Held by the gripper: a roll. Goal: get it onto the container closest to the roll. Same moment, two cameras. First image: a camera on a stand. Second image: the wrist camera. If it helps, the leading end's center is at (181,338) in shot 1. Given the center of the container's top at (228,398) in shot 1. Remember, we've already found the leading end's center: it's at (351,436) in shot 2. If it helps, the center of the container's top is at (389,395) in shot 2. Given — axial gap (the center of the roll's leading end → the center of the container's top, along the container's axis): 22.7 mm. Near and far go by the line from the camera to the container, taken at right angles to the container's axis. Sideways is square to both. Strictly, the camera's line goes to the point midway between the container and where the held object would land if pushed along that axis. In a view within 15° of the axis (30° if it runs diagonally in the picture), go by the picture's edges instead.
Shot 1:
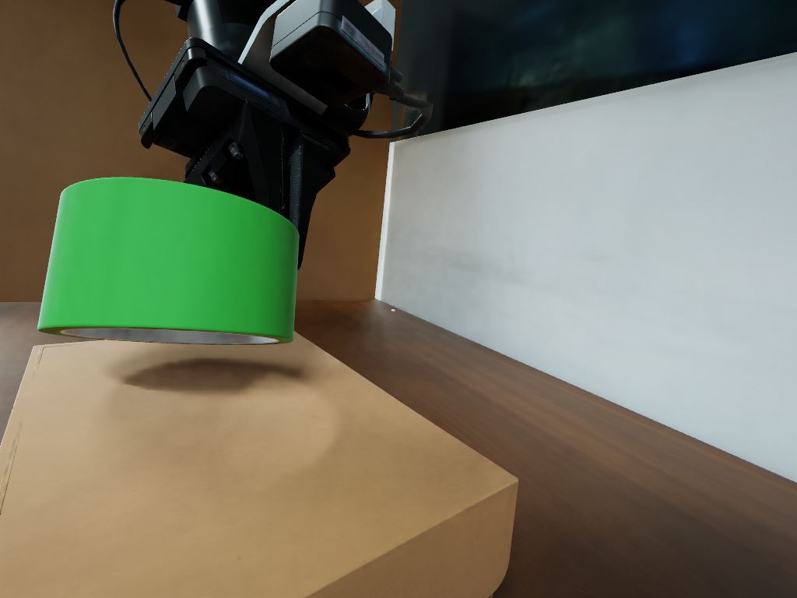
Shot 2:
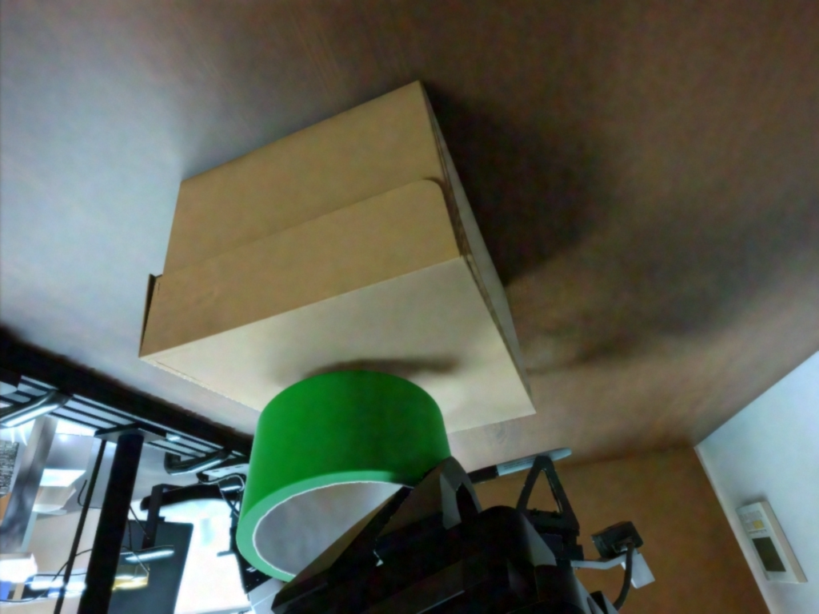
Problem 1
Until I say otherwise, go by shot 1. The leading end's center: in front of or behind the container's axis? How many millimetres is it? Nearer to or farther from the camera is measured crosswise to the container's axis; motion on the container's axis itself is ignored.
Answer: Behind, 13 mm

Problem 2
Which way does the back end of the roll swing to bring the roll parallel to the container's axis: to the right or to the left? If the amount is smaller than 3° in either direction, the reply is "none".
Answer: Left

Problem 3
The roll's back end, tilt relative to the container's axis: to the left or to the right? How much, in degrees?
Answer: Right, 4°

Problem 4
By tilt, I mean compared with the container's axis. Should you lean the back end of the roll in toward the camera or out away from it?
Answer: toward
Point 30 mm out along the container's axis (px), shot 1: (230,329)
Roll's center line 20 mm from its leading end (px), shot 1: (186,291)
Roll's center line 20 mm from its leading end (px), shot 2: (352,472)
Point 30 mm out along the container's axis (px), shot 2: (394,452)
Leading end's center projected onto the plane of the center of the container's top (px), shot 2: (349,392)
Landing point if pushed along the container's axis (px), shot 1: (180,389)
